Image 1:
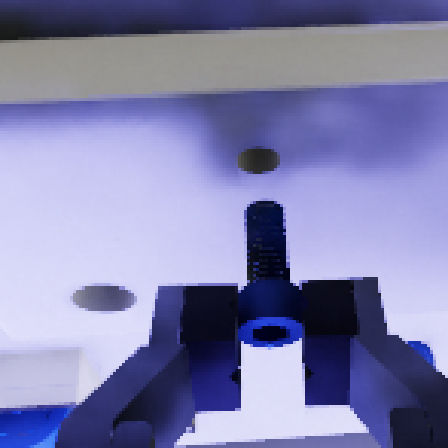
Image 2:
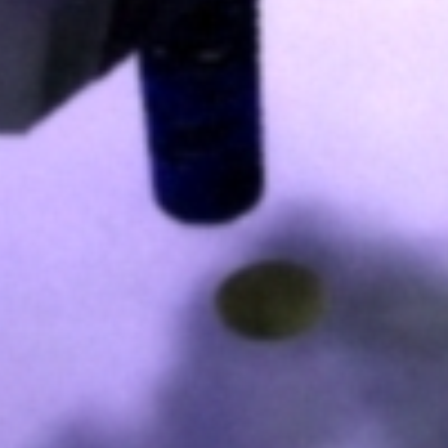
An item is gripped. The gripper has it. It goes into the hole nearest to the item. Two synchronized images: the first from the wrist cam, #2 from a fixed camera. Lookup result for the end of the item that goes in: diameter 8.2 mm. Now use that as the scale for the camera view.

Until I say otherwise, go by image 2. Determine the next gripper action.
Swing the item's back end 3° left, pivoting on its leading end. Move the item 4 mm right and 2 mm towards the camera. Then guide it straight in.
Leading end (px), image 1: (264, 210)
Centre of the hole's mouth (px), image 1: (258, 161)
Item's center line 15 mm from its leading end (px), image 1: (267, 273)
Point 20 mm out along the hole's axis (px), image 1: (263, 245)
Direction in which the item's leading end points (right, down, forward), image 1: [-0.07, -0.81, 0.58]
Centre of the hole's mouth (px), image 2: (271, 298)
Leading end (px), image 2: (209, 192)
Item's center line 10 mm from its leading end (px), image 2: (200, 77)
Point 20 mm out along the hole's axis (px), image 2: (249, 79)
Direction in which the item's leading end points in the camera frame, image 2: [-0.06, 0.59, 0.81]
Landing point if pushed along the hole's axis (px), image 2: (222, 283)
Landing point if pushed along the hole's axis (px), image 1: (262, 173)
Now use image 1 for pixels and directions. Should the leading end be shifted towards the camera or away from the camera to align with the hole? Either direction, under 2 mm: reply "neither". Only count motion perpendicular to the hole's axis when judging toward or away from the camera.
Towards
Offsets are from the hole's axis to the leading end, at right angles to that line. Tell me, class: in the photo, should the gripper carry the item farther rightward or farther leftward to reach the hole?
It should carry it farther leftward.
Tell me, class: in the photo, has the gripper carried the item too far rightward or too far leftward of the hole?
It has carried it too far rightward.
